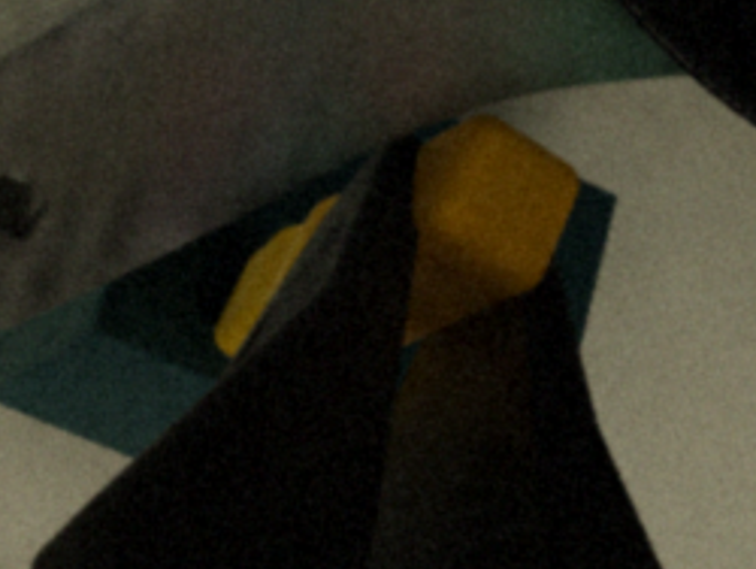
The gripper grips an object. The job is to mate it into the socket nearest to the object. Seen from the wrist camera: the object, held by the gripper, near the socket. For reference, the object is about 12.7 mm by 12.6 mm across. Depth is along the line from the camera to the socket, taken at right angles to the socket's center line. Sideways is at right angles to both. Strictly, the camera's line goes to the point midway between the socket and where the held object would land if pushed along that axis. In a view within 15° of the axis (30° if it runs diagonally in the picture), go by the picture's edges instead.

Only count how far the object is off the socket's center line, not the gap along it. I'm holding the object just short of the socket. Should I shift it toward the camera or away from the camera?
I should shift it away from the camera.
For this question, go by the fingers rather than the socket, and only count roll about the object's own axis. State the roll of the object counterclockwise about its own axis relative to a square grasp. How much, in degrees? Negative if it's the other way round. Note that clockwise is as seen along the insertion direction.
-2
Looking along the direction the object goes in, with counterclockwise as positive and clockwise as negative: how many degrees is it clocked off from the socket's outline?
-8°
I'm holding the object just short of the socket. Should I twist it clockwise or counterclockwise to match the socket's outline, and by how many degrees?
Counterclockwise, 8 degrees.
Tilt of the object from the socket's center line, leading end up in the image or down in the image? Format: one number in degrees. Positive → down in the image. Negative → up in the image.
0
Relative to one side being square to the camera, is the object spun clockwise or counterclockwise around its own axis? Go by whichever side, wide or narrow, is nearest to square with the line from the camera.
counterclockwise
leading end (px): x=268, y=325
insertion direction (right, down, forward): [-0.43, 0.31, 0.85]
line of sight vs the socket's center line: 27°
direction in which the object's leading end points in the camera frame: [-0.43, 0.30, 0.85]
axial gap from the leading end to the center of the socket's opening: 2.0 mm
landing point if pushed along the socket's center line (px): x=260, y=329
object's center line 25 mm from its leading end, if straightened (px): x=372, y=268
